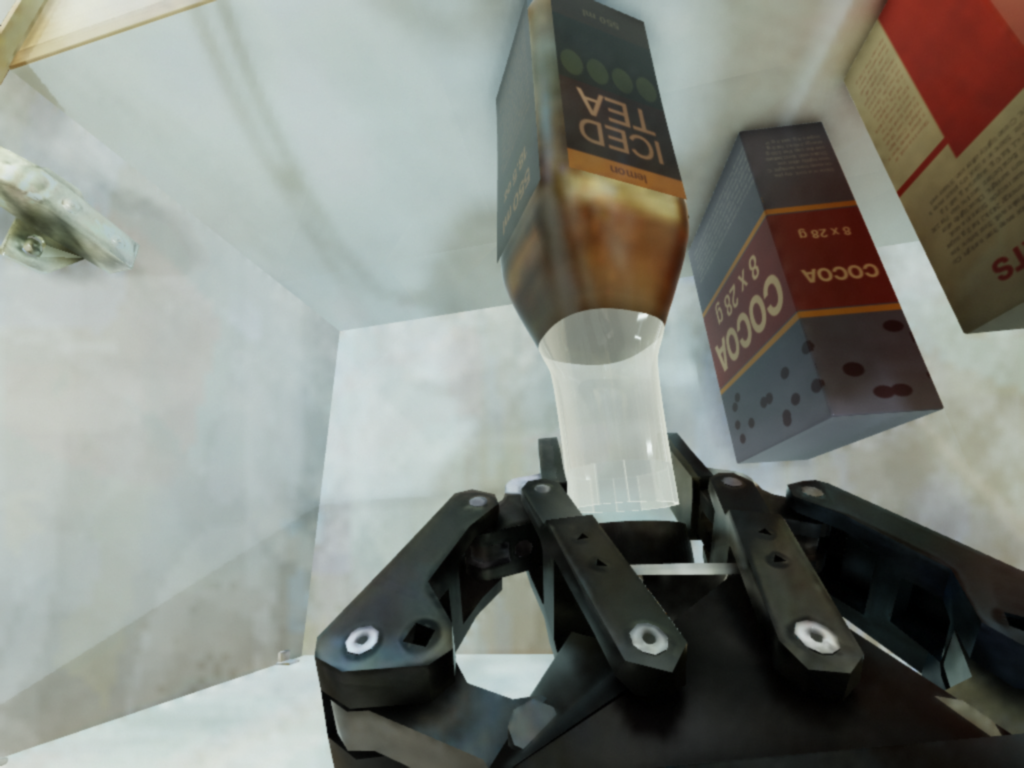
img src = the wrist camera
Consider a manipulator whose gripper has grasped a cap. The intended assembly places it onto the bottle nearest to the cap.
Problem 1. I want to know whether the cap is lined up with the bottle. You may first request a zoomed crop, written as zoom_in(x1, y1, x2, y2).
zoom_in(530, 440, 730, 640)
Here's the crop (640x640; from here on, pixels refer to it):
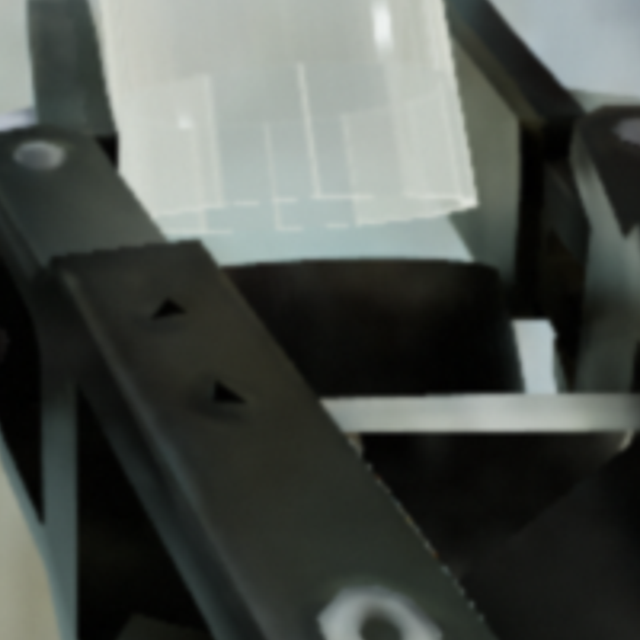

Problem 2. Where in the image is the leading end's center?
x=294, y=285

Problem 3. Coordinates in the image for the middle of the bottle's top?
x=295, y=216

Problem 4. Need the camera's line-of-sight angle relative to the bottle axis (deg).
85.5 deg

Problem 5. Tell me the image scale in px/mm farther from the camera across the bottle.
0.8

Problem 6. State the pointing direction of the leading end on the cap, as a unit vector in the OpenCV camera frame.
[-0.02, -0.90, 0.43]

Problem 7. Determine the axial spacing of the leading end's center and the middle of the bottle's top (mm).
6.4 mm

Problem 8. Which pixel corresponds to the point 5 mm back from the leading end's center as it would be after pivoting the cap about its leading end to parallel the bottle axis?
x=301, y=337

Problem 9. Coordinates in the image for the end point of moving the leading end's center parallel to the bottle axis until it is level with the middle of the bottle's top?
x=286, y=221

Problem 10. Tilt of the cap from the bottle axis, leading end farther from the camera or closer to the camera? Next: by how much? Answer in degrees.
Farther, 4.2 deg

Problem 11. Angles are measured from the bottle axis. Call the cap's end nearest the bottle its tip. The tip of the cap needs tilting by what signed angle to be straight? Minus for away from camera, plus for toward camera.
+4.2°

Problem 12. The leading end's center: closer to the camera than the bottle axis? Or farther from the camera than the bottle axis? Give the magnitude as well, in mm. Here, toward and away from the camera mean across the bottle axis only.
Unclear from this view: somewhere between 6.0 mm closer and 10.0 mm farther. I'd look again from closer, or from another side.

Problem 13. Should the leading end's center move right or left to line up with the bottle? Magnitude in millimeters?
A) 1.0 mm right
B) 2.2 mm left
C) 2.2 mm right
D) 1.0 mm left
A

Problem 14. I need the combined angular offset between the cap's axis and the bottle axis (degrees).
4.2 deg
